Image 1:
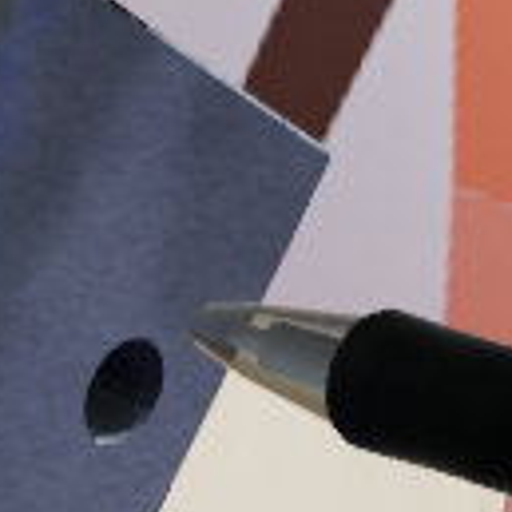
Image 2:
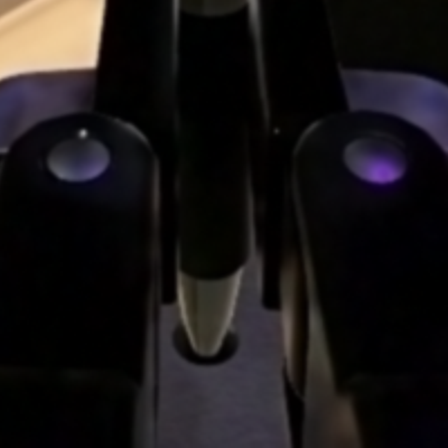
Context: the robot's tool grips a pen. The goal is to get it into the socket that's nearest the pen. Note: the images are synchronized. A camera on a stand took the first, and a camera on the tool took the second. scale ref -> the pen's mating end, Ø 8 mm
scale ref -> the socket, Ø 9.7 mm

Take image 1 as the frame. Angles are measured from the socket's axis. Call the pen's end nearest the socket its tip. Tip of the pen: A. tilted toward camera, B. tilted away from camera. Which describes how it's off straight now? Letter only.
B
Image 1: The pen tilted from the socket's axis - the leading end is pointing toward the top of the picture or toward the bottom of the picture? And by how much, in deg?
Down, 6 deg
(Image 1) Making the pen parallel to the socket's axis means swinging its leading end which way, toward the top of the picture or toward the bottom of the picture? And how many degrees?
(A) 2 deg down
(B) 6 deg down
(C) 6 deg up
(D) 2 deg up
C
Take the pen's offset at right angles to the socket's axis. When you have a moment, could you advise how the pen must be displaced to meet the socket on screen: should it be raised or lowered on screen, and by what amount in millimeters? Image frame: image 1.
Lowered, 7.9 mm
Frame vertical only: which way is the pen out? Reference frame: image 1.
Toward the top
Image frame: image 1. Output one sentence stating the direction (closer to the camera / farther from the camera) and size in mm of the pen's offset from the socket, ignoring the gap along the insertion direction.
The pen is 3.0 mm closer to the camera.
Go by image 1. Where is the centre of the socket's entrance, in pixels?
(124, 391)
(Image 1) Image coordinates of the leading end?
(205, 326)
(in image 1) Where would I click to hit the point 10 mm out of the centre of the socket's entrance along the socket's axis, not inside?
(209, 433)
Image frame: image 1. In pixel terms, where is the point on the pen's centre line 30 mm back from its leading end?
(503, 417)
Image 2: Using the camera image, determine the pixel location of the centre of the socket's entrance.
(205, 338)
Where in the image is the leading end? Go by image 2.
(206, 344)
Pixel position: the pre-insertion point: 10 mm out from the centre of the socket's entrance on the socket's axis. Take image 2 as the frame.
(206, 281)
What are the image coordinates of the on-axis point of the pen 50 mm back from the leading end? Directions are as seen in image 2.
(211, 31)
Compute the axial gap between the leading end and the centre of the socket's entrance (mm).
7.0 mm
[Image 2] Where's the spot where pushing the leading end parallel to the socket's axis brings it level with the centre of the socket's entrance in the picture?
(205, 386)
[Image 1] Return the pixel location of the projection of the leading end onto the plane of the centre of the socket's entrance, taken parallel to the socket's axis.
(144, 298)
